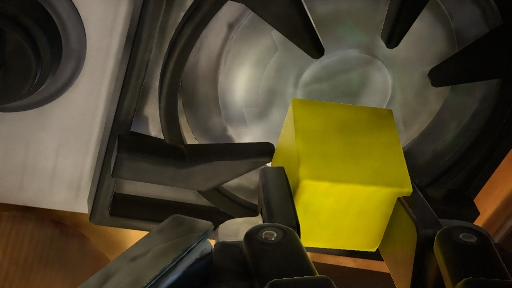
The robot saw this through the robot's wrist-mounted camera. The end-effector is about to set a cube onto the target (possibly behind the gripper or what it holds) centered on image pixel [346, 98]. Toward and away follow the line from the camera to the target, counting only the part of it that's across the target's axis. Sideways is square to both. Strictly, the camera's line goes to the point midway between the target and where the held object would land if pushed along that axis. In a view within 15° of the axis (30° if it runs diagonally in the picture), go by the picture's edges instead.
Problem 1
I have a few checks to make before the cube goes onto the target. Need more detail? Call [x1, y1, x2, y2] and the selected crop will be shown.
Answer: [180, 20, 410, 250]
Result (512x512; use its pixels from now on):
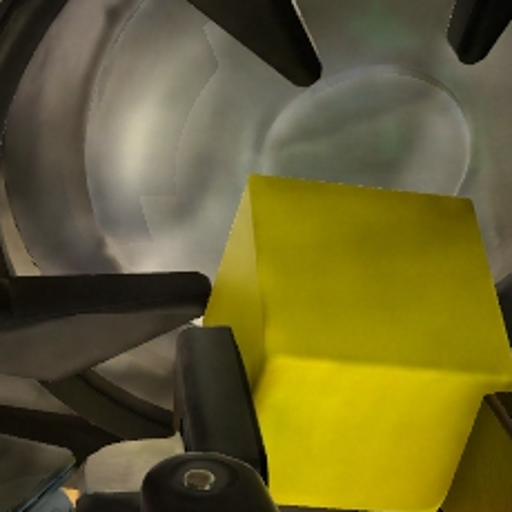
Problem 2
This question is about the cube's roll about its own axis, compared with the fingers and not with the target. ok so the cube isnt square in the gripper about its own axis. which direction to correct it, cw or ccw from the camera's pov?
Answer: ccw
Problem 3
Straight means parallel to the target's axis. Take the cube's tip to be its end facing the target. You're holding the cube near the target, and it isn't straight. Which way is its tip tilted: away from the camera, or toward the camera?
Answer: toward
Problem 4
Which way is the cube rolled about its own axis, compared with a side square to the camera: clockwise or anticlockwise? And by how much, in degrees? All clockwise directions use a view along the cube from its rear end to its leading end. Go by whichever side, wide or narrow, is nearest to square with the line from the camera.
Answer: Clockwise, 21.5°
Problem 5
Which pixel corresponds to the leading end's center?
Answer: [330, 261]
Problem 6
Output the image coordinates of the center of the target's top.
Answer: [369, 174]
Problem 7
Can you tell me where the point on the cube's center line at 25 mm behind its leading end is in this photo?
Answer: [354, 415]
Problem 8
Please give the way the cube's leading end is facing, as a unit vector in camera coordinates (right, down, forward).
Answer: [-0.03, -0.75, 0.66]
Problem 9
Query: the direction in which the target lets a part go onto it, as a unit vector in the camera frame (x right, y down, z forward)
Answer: [-0.15, -0.62, 0.77]
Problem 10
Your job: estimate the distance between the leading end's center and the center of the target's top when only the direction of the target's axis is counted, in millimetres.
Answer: 16.0 mm
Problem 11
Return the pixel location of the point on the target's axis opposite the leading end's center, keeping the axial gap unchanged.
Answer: [402, 242]
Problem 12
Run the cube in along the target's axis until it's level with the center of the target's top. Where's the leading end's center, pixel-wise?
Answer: [302, 192]
